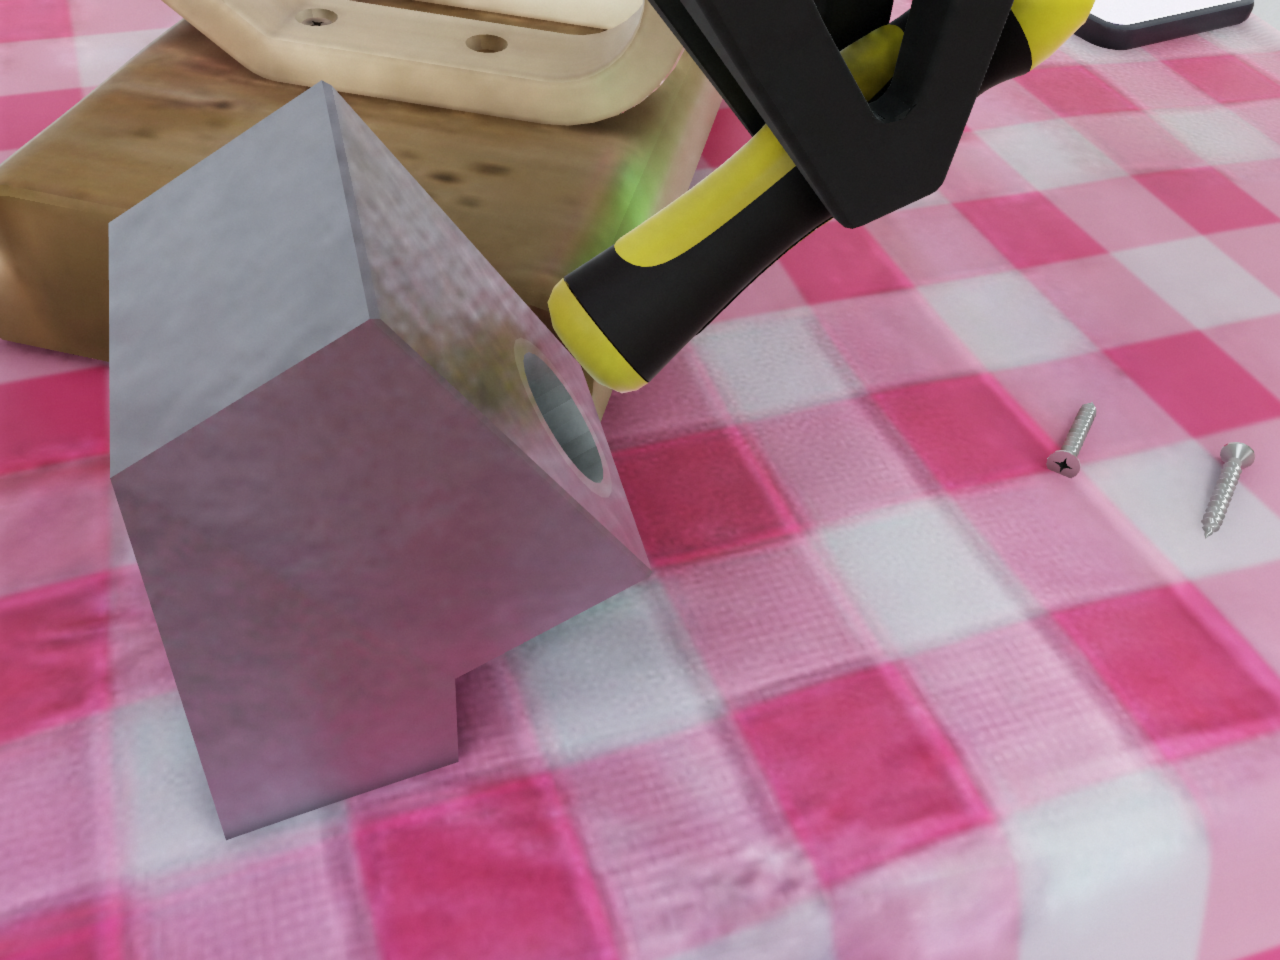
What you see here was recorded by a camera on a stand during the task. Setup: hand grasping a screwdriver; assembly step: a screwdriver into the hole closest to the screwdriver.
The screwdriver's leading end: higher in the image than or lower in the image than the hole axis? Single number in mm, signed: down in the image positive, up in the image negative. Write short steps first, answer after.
Leading end at (576, 354), hole at (564, 417)
Gap along the axis ≈ 4.4 mm
Pushed straight in, it lands at (550, 370)
Its miss has a component of 48.2 px up in the image
Scale that way ≈ 7.43 px/mm
Offset = 48.2 / 7.43 = 6.5 mm
Answer: -6.5
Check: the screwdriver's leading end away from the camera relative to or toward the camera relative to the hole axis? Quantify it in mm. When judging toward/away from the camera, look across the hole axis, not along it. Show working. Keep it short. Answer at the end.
Leading end at (576, 354), hole at (564, 417)
Gap along the axis ≈ 4.4 mm
Pushed straight in, it lands at (550, 370)
Its miss has a component of 11.2 px away from the camera
Scale that way ≈ 1.69 px/mm
Offset = 11.2 / 1.69 = 6.6 mm
Answer: Away, 6.6 mm
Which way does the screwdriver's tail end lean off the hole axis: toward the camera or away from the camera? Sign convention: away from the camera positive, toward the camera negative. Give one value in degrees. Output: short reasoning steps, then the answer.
If it were straight, the screwdriver would be seen about 79° from end-on
It's seen about 84° from end-on
Its tail end leans 84 - 79 = 5° away from the camera, so its leading end points toward the camera
Answer: 5
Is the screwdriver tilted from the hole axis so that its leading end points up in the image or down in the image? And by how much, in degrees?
Down, 9°
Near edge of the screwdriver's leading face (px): (570, 355)
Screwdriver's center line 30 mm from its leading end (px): (749, 213)
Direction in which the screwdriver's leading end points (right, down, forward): [-0.78, 0.62, 0.12]
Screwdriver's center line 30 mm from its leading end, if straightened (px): (769, 242)
